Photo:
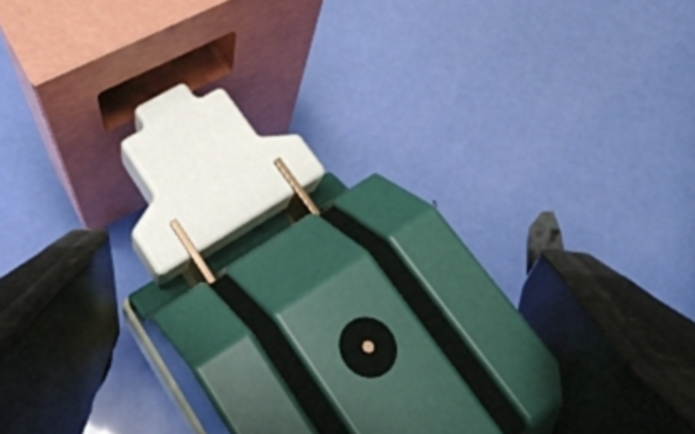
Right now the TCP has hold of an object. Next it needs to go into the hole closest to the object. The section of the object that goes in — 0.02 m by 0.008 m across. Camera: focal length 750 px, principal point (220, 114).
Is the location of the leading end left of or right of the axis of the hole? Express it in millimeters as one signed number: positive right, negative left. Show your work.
Leading end at (158, 104), hole at (169, 82)
Gap along the axis ≈ 2.5 mm
Pushed straight in, it lands at (151, 93)
Its miss has a component of 21.0 px left
Scale that way ≈ 5.82 px/mm
Offset = 21.0 / 5.82 = 3.6 mm
Final answer: -3.6
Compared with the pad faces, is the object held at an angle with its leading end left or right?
Left
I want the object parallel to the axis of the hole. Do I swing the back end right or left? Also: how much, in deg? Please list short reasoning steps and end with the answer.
Leading end at (158, 104)
50 mm back along its center line: (334, 361)
If it were straight, that would be at (318, 371)
The difference has a component of 18.7 px right
At about 6.81 px/mm, that's 18.7 / 6.81 = 2.7 mm
Its back end leans asin(2.7 / 50) = 3° that way, so its leading end points left
Final answer: Left, 3°
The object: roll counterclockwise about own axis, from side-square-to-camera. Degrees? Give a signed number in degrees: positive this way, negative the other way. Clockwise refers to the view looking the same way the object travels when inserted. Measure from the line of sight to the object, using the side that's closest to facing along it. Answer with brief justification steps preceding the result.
Across its leading end, its midline runs from (133, 118) to (183, 91)
Square to the camera, that would run from (134, 121) to (182, 88)
So it's rolled about 16° clockwise
Final answer: -16
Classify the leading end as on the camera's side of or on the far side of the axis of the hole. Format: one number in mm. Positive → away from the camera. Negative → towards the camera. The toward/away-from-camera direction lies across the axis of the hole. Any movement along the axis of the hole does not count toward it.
0.3
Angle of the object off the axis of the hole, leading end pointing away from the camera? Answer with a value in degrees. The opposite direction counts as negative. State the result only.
-3
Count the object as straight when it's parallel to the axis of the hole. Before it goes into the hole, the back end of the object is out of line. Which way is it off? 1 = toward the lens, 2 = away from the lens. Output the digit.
2
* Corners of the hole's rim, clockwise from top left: (96, 94), (236, 29), (232, 71), (105, 132)
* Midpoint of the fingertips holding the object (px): (325, 281)
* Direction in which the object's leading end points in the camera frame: [-0.55, -0.77, 0.32]
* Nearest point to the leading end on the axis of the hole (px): (176, 93)
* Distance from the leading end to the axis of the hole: 3.6 mm
